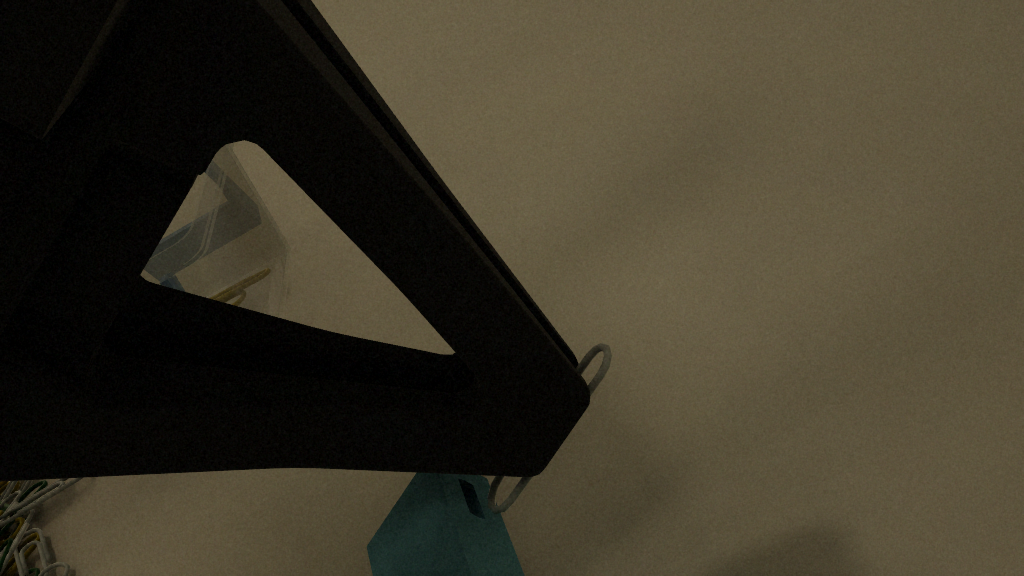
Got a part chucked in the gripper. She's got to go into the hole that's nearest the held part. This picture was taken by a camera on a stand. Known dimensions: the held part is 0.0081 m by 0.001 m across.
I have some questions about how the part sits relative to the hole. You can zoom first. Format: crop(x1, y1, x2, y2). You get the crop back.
crop(340, 306, 610, 576)
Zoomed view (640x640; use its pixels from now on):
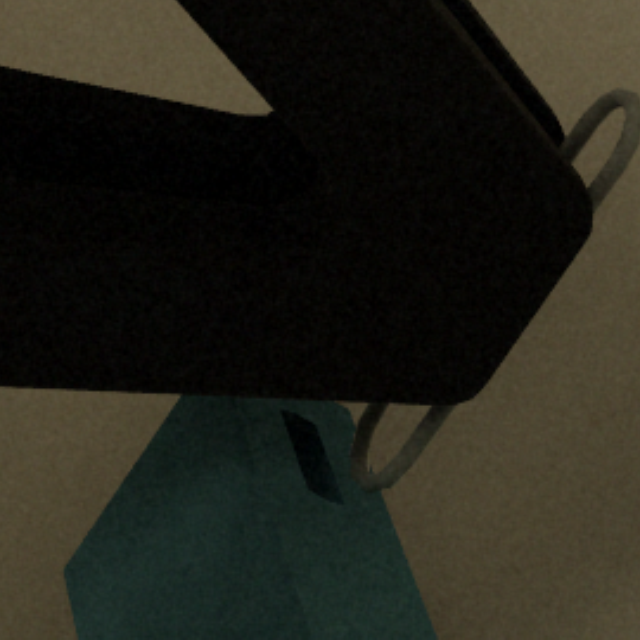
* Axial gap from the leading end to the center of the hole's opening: 1 mm
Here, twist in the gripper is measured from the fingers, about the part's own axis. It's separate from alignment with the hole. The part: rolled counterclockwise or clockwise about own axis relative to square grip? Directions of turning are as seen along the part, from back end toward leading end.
Counterclockwise
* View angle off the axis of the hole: 69 degrees
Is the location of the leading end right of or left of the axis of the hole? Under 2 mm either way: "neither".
Right
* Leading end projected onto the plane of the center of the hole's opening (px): [347, 493]
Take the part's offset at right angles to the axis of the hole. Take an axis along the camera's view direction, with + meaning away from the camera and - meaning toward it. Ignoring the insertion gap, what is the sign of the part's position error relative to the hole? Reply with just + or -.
-
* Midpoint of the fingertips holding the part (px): [520, 266]
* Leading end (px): [354, 482]
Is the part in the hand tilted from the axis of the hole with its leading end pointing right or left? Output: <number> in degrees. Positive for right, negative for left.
-1
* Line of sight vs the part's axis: 69 degrees
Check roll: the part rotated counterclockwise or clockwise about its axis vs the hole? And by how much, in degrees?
1 degree clockwise
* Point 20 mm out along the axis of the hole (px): [495, 191]
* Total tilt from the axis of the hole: 1 degree
